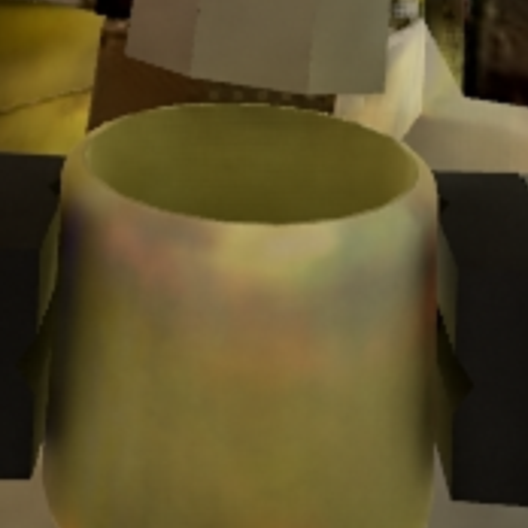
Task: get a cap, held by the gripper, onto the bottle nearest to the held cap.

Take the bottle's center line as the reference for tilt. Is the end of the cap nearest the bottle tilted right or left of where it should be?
left

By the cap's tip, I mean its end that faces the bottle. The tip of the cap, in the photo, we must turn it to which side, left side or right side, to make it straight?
right

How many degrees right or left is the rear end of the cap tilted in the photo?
4.6° right.

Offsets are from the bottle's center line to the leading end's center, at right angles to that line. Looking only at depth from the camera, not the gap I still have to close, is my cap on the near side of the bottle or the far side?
It's on the near side.

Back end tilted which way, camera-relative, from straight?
Away from the camera.
